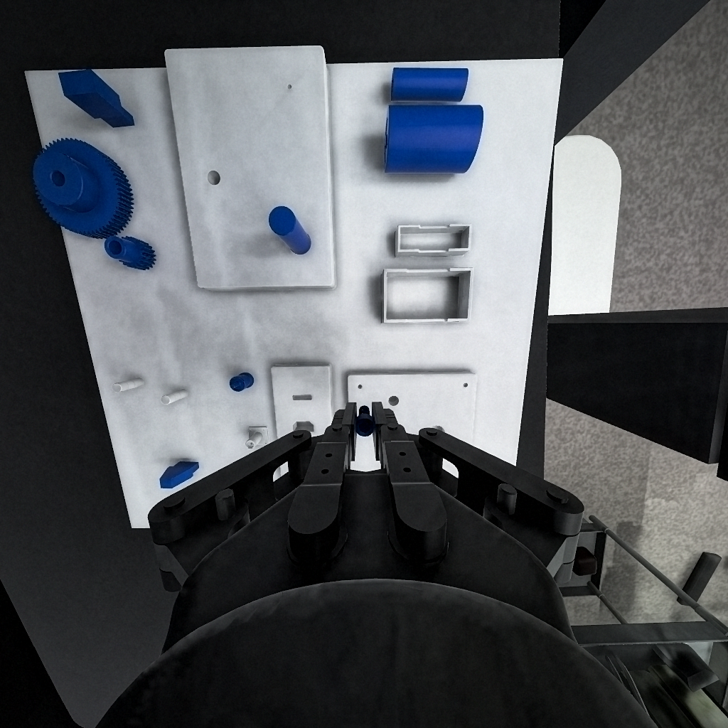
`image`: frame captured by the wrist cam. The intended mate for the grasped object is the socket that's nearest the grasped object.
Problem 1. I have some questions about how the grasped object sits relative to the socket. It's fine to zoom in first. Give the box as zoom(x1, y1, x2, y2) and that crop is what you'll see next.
zoom(320, 360, 420, 460)
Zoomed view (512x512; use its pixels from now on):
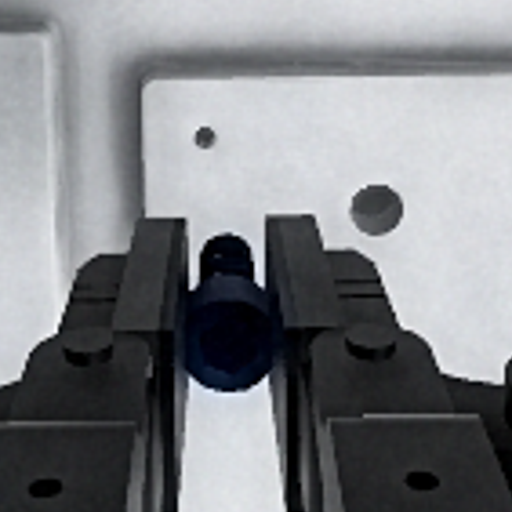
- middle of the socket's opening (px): [376, 210]
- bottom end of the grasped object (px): [226, 259]
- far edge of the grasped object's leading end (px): [231, 284]
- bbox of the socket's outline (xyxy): [350, 185, 402, 235]
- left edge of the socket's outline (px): [350, 214]
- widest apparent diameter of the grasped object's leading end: 55 px
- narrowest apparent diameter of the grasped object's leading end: 51 px
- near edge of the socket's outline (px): [372, 185]
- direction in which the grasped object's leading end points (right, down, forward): [-0.01, -0.18, 0.98]
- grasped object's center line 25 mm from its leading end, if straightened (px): [225, 334]
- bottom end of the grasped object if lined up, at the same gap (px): [398, 269]
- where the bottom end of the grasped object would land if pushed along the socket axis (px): [226, 200]
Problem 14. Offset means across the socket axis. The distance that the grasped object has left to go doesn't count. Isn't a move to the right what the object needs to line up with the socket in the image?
Yes
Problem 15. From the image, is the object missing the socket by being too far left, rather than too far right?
Yes
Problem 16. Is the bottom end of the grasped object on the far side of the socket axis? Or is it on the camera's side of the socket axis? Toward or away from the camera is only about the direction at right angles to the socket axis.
camera's side
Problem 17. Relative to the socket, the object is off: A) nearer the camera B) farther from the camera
A
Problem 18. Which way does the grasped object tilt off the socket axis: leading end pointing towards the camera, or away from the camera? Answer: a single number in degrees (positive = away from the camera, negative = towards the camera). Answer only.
0
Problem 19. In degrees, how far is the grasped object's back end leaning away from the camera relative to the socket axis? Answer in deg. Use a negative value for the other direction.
0
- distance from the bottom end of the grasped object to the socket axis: 0.0255 m
